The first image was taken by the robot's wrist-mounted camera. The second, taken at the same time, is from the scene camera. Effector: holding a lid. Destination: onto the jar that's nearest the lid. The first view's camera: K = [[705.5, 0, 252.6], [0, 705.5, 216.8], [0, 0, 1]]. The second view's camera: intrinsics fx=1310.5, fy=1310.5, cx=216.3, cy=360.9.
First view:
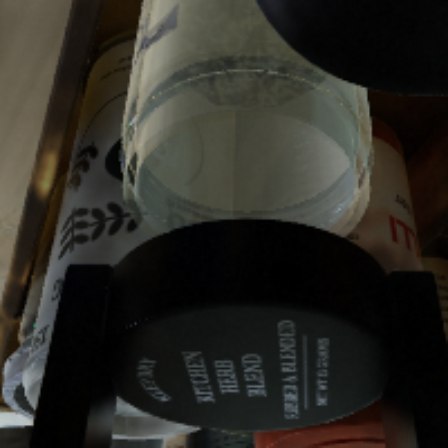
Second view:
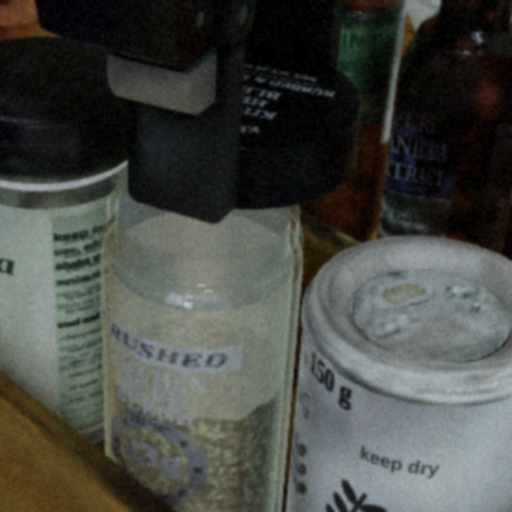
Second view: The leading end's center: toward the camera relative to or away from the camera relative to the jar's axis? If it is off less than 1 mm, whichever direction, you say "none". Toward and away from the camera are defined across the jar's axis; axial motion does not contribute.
Toward
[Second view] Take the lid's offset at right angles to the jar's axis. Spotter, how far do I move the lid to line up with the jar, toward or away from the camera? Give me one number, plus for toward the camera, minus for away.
-3.0 mm
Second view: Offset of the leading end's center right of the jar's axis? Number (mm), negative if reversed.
8.3
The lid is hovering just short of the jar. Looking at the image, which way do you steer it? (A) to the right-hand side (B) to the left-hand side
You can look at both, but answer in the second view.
B
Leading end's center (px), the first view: [249, 302]
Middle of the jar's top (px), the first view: [246, 199]
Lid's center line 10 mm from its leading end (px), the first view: [248, 354]
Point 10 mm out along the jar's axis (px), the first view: [246, 244]
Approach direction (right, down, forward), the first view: [0.00, -0.79, 0.61]
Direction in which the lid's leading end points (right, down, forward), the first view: [0.00, -0.79, 0.61]
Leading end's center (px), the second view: [243, 151]
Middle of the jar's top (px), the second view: [203, 206]
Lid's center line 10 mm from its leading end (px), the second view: [245, 109]
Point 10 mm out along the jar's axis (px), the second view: [204, 168]
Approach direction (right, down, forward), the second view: [-0.03, 0.79, 0.61]
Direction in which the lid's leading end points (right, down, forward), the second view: [-0.04, 0.79, 0.61]
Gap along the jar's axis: 16.2 mm
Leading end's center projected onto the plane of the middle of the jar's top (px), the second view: [239, 215]
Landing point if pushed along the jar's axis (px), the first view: [249, 228]
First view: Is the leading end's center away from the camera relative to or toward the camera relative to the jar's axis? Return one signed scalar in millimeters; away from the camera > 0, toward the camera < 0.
8.8
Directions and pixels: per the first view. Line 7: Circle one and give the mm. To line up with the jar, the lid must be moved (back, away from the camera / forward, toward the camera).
Forward, toward the camera, 8.8 mm
